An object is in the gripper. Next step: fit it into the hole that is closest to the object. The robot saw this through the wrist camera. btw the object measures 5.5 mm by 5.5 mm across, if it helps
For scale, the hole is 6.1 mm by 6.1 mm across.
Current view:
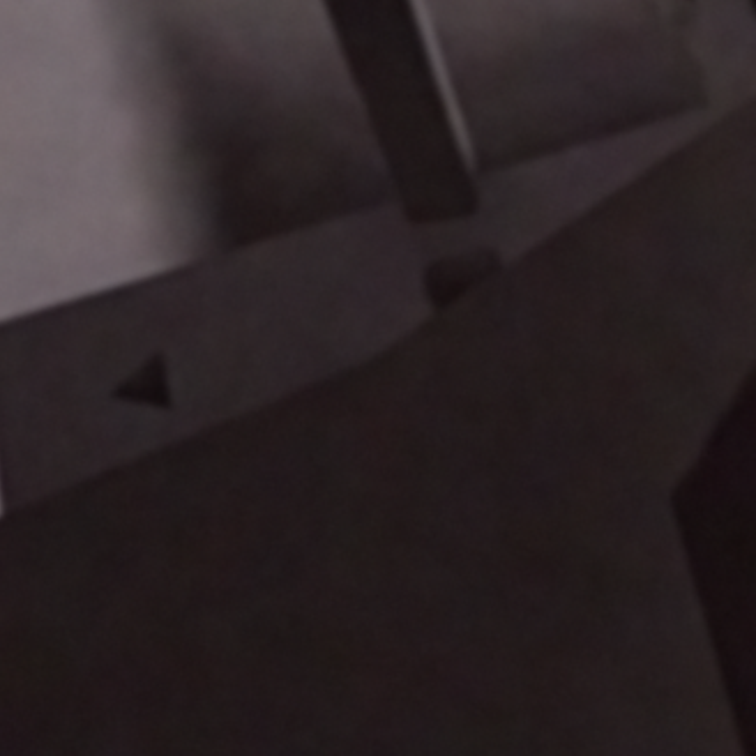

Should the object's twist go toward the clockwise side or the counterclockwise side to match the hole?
counterclockwise
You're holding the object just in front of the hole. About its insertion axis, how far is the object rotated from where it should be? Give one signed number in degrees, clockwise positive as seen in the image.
+7.9°
